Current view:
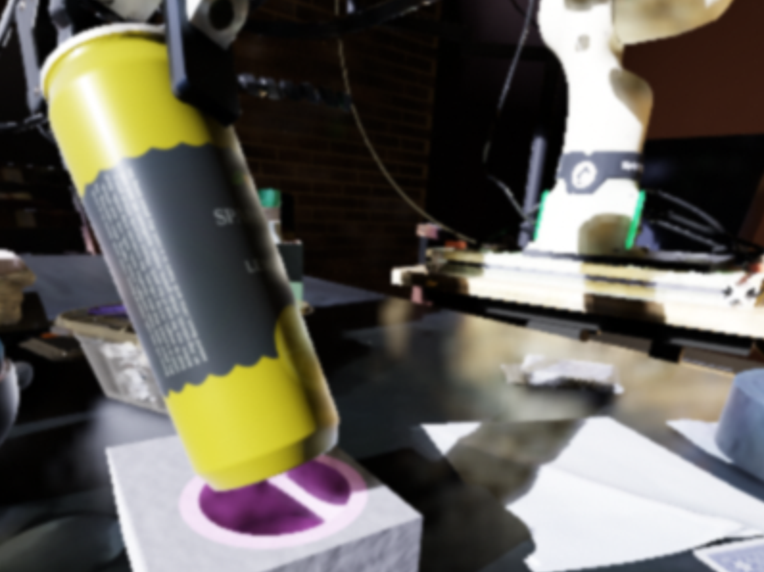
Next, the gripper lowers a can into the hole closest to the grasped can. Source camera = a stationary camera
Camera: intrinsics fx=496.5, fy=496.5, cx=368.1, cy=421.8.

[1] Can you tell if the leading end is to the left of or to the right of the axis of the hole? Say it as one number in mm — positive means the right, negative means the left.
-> 0.4
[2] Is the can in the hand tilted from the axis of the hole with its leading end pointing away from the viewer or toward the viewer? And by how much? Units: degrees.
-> toward, 19 degrees
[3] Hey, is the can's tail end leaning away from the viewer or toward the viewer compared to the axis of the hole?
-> away
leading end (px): [276, 464]
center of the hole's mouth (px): [276, 490]
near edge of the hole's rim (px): [278, 535]
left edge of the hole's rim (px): [198, 496]
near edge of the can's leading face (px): [269, 479]
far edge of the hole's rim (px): [275, 456]
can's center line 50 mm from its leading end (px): [228, 340]
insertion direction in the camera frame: [-0.04, 0.92, 0.40]
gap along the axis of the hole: 12.1 mm
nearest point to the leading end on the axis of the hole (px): [275, 463]
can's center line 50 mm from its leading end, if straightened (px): [270, 336]
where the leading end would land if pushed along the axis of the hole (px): [277, 491]
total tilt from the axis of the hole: 26 degrees
